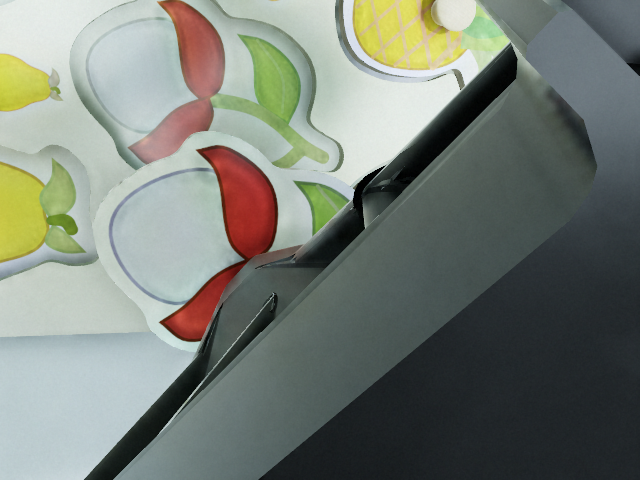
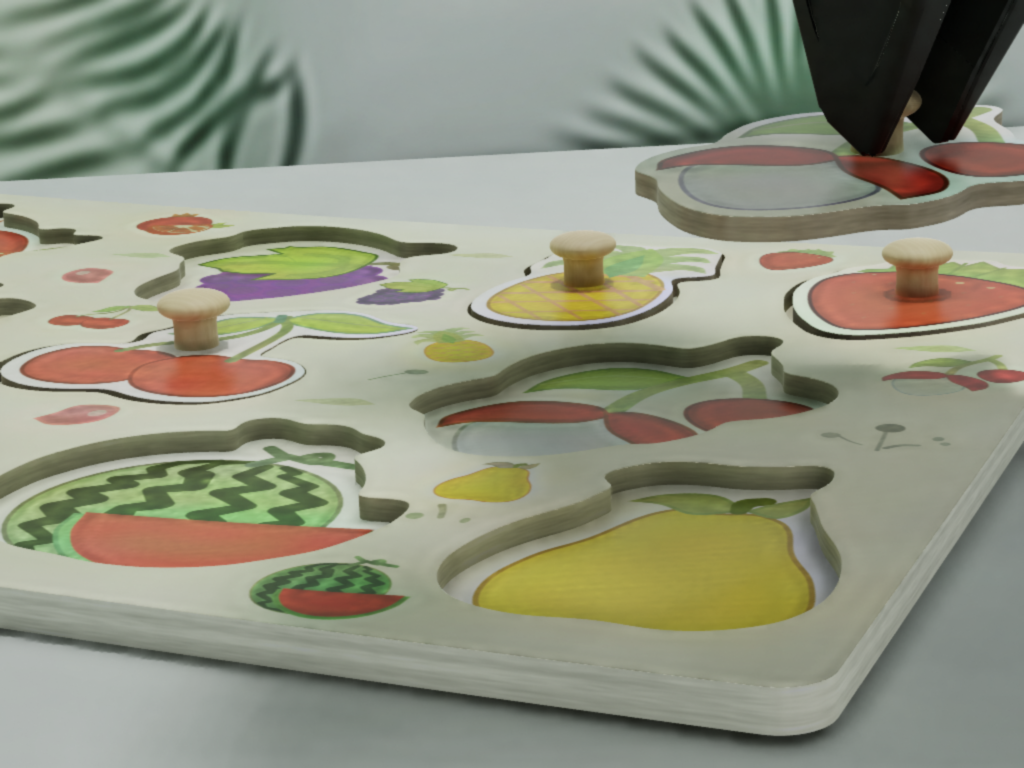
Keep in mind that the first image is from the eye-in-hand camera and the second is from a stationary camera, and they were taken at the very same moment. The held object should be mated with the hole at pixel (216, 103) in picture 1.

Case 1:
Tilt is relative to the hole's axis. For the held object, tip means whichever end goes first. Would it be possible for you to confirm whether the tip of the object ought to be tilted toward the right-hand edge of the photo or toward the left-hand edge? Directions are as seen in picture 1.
It ought to be tilted toward the left-hand edge.
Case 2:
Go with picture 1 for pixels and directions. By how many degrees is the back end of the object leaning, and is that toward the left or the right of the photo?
4.5°, toward the left.
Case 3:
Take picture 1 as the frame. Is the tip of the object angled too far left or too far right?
Too far right
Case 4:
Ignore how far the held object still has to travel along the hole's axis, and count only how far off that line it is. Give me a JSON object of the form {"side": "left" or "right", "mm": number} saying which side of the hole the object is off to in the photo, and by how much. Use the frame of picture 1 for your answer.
{"side": "right", "mm": 1}
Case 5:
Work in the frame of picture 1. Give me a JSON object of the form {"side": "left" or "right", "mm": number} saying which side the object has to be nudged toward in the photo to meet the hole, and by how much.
{"side": "left", "mm": 1}
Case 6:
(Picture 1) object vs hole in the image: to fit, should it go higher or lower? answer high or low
high
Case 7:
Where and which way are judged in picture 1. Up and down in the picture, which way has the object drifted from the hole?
Down
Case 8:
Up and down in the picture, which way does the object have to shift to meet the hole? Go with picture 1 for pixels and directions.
Up
